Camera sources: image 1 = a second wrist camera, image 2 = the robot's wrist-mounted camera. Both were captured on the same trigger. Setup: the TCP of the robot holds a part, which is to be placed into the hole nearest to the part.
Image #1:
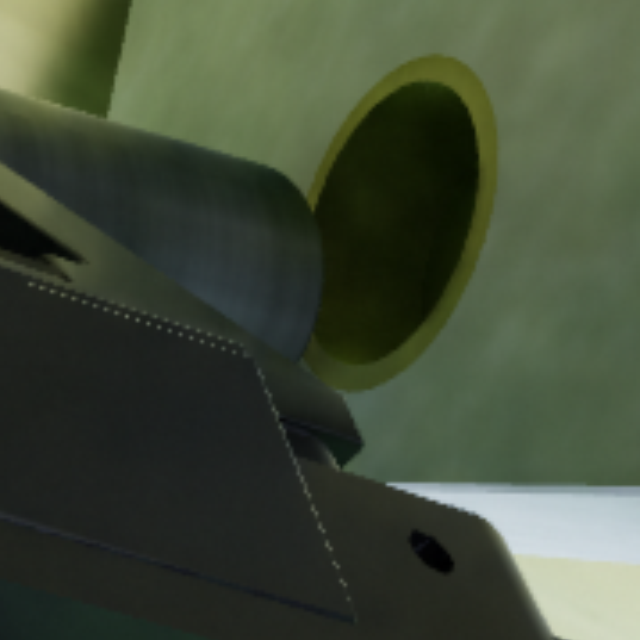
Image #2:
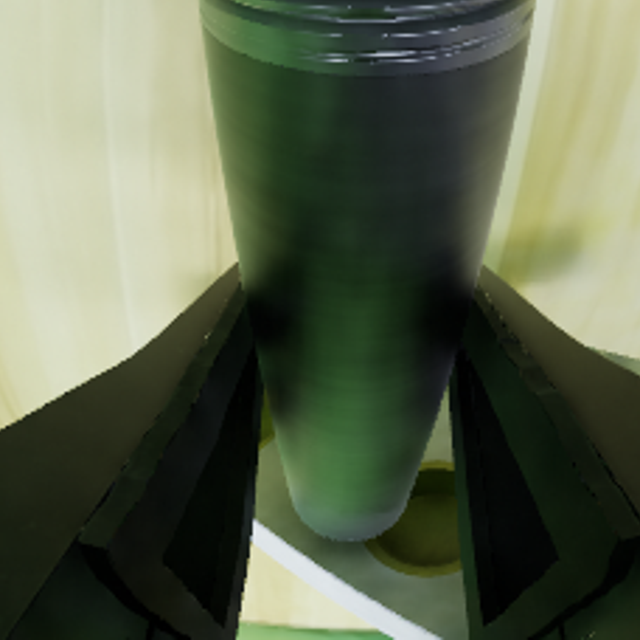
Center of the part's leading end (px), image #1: (227, 288)
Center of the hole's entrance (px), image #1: (383, 221)
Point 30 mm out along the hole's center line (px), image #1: (125, 142)
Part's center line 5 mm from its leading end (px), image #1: (195, 280)
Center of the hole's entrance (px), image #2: (431, 515)
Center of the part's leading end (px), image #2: (349, 487)
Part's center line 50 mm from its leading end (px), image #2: (353, 413)
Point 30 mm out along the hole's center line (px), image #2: (427, 455)
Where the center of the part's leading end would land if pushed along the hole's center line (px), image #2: (352, 499)
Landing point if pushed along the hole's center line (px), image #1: (276, 303)
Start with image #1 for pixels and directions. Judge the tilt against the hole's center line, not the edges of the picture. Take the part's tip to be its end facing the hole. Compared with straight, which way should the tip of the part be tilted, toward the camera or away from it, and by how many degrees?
Toward the camera, 16.9°
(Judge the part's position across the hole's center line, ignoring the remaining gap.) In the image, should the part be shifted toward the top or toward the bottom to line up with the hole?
Toward the top
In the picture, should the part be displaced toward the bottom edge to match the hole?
No
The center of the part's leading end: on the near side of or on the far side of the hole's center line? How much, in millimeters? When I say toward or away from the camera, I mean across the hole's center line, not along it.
Far side, 18.5 mm
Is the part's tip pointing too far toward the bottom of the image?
No
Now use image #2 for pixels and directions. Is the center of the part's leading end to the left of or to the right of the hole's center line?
Left
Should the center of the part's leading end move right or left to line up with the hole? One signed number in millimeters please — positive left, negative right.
-20.2
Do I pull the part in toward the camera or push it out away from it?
Pull it in toward the camera, 10.0 mm.
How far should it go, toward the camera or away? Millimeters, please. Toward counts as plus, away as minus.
+10.0 mm
